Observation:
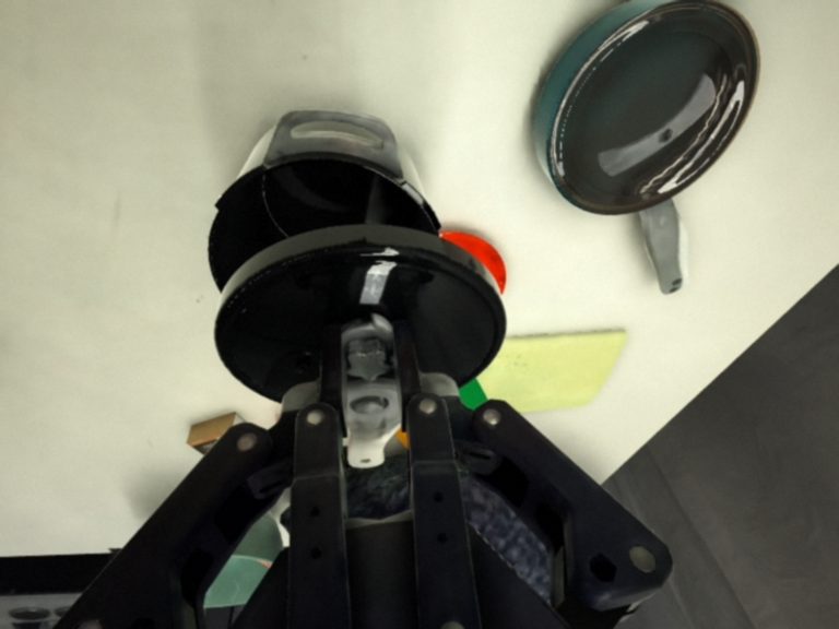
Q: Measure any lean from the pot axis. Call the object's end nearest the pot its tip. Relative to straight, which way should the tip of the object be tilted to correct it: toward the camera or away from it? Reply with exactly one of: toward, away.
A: away
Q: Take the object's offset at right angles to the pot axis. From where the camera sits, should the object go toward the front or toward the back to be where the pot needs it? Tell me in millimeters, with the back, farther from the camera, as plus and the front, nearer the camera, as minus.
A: -6 mm
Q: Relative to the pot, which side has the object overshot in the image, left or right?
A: Right
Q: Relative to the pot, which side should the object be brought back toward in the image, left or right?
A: Left
